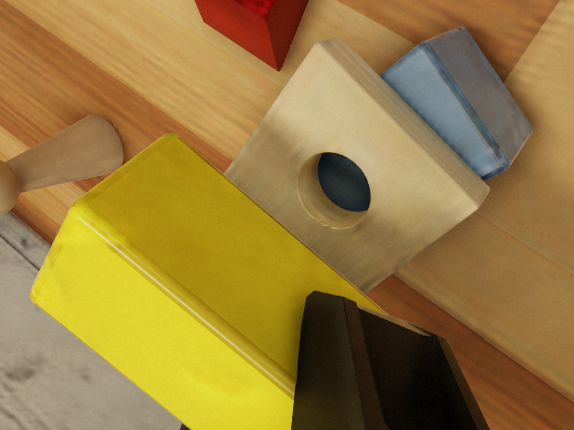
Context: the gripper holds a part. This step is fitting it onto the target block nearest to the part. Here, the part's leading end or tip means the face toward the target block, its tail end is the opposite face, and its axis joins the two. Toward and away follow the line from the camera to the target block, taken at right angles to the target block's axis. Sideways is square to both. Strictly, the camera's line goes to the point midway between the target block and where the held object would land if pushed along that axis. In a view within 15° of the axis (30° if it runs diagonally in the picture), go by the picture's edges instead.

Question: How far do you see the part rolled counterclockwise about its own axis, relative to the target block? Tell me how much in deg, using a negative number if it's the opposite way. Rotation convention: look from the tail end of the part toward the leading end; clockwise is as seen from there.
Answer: -1
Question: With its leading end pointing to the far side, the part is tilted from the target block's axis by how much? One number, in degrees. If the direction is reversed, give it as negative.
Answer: 3
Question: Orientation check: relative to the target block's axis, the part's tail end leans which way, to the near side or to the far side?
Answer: near side
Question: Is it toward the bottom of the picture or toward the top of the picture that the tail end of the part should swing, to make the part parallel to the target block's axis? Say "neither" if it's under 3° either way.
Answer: up
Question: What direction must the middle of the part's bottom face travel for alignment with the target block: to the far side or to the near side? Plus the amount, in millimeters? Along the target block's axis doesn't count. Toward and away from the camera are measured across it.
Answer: 12.1 mm to the near side
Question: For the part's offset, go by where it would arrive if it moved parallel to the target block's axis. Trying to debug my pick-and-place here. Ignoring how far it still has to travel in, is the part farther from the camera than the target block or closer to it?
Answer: Farther
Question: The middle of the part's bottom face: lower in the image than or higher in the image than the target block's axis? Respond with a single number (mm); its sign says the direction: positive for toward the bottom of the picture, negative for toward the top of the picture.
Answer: 3.6
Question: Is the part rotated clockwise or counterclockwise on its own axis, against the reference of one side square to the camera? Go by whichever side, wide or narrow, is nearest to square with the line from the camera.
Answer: clockwise
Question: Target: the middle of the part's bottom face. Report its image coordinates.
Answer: (258, 271)
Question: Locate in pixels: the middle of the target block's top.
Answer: (330, 191)
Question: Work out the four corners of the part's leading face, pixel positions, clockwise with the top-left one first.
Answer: (173, 124), (419, 335), (327, 389), (119, 215)
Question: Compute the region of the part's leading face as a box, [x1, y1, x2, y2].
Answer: [119, 124, 419, 389]
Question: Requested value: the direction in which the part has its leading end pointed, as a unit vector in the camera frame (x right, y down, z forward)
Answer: [0.39, -0.54, 0.75]
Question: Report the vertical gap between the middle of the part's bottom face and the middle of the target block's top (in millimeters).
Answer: 19.9
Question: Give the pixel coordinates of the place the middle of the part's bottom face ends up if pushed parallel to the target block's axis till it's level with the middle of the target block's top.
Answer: (306, 232)
